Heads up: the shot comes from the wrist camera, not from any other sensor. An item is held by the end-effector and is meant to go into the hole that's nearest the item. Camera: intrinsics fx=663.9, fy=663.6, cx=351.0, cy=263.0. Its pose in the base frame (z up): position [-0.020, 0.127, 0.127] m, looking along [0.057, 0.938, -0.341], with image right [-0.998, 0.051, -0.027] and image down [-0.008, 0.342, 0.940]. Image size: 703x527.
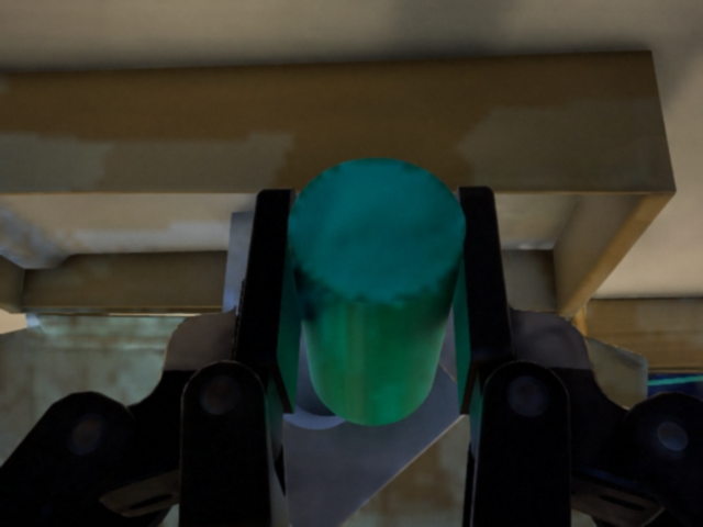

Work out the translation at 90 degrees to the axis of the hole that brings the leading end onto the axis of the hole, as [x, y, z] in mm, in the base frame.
[16.5, 0.6, 2.7]
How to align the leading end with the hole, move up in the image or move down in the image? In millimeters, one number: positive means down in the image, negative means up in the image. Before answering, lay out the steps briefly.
Leading end at [371, 363], hole at [315, 370]
Gap along the axis ≈ 23.1 mm
Pushed straight in, it lands at [373, 361]
Its miss has a component of 9.1 px up in the image
Scale that way ≈ 3.56 px/mm
Offset = 9.1 / 3.56 = 2.6 mm
Answer: 2.6
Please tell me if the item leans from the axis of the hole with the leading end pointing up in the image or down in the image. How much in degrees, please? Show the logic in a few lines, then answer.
Leading end at [371, 363]
50 mm back along its center line: [376, 255]
If it were straight, that would be at [364, 372]
The difference has a component of 118.9 px up in the image
At about 5.58 px/mm, that's 118.9 / 5.58 = 21.3 mm
Its tail end leans asin(21.3 / 50) = 25° that way, so its leading end points down in the image
Answer: down, 25°
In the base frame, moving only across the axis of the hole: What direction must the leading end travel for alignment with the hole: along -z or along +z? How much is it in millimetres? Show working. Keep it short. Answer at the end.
Move right ≈ -16.6 mm, along [-1.00, 0.00, -0.01]
Move down in the image ≈ 2.6 mm, along [-0.01, 0.23, 0.97]
z: -16.6 × -0.01 + 2.6 × 0.97 = 2.7 mm
Answer: +z, 2.7 mm
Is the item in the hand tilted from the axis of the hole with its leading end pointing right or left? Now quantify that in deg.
left, 2°
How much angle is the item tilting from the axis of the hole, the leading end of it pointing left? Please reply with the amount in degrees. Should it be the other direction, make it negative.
2
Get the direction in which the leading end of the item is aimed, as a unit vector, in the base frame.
[0.04, 0.98, 0.21]
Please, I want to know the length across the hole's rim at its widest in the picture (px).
117 px
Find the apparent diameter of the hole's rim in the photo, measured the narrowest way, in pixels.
112 px
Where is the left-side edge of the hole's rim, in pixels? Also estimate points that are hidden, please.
[258, 370]
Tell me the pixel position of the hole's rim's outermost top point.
[316, 312]
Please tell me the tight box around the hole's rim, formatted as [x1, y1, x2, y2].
[260, 313, 371, 429]
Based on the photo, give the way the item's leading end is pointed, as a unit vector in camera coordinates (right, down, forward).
[0.01, 0.53, 0.85]
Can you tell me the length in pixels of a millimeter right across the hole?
3.5
